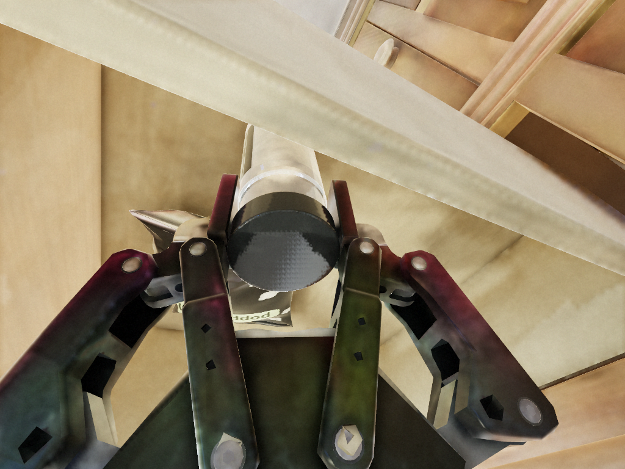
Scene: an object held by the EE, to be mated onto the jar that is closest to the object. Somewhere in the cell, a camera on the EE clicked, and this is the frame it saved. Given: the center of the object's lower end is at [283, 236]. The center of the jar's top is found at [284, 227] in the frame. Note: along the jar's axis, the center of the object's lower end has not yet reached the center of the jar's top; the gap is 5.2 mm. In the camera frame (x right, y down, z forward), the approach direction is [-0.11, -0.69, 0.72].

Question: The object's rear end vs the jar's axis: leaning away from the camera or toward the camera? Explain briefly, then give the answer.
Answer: Leading end at [283, 236]
10 mm back along its center line: [284, 252]
If it were straight, that would be at [284, 253]
The difference has a component of 1.0 px toward the camera
At about 1.7 px/mm, that's 1.0 / 1.7 = 0.6 mm
Its rear end leans asin(0.6 / 10) = 3° that way, so its leading end points away from the camera
Final answer: Toward
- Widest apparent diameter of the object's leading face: 105 px
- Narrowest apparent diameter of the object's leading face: 80 px
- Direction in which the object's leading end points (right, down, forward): [-0.11, -0.64, 0.76]
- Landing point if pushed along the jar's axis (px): [283, 228]
